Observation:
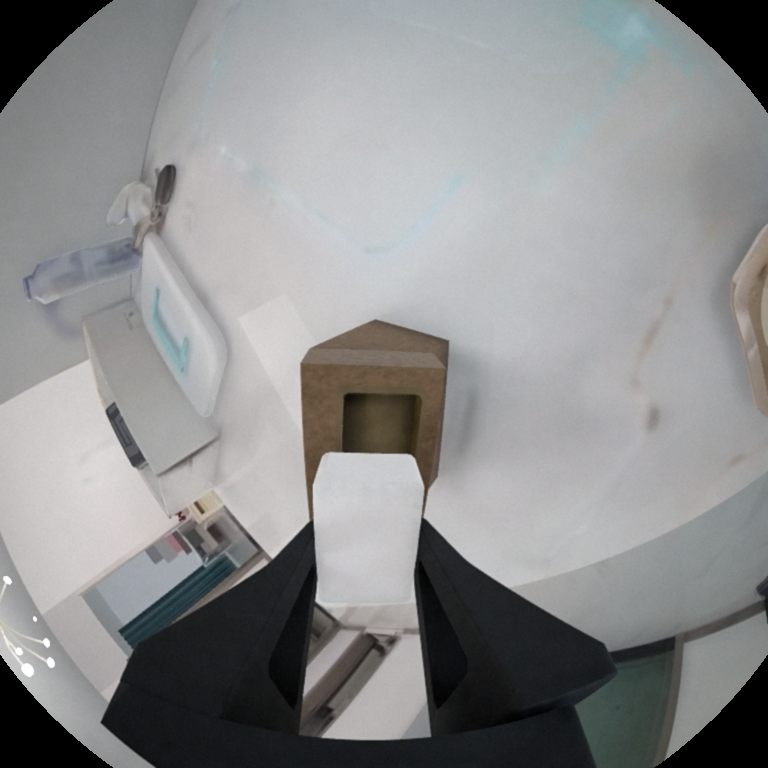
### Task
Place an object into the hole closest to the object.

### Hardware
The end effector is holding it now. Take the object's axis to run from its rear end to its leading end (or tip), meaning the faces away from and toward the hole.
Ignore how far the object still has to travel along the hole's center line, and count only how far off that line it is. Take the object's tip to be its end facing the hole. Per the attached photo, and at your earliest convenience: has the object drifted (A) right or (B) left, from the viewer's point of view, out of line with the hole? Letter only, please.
B
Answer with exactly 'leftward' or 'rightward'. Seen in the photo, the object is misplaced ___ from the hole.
leftward
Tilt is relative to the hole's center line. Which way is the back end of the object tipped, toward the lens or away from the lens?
Toward the lens
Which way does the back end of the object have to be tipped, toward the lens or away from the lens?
Away from the lens
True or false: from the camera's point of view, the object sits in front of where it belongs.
False
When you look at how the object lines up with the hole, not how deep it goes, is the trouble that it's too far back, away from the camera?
Yes
